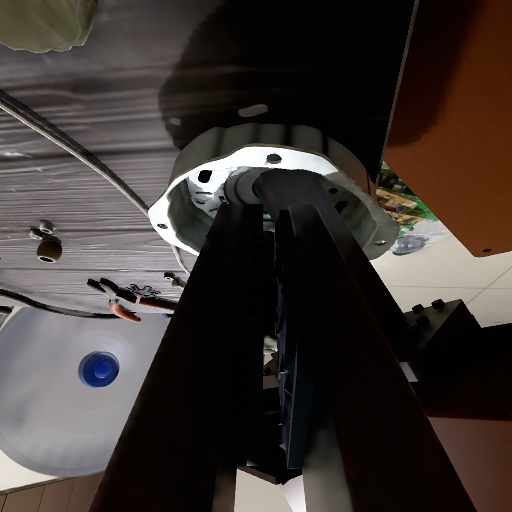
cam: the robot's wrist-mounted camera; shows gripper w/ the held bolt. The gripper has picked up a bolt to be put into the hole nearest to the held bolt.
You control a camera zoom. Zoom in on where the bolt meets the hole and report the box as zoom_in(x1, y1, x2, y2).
zoom_in(130, 130, 410, 410)
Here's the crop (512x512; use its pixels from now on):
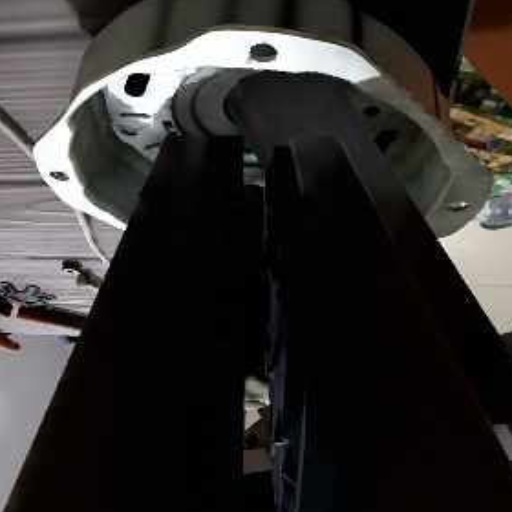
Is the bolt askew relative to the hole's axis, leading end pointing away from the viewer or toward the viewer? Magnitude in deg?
away, 4.3 deg
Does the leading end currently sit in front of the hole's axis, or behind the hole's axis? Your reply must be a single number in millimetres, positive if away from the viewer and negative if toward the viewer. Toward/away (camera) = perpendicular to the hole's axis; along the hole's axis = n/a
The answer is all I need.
-1.9
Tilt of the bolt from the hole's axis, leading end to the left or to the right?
left
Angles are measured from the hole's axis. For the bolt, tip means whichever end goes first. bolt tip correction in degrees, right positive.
4.4
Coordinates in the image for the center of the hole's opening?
(263, 53)
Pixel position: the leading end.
(249, 189)
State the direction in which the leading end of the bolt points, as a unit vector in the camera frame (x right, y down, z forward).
[0.02, -0.87, 0.49]
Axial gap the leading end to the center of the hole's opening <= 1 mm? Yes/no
no
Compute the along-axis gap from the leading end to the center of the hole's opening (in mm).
26.5 mm
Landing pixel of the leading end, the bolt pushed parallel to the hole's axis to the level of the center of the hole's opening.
(262, 44)
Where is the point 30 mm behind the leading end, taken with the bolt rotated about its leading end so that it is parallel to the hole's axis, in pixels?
(229, 405)
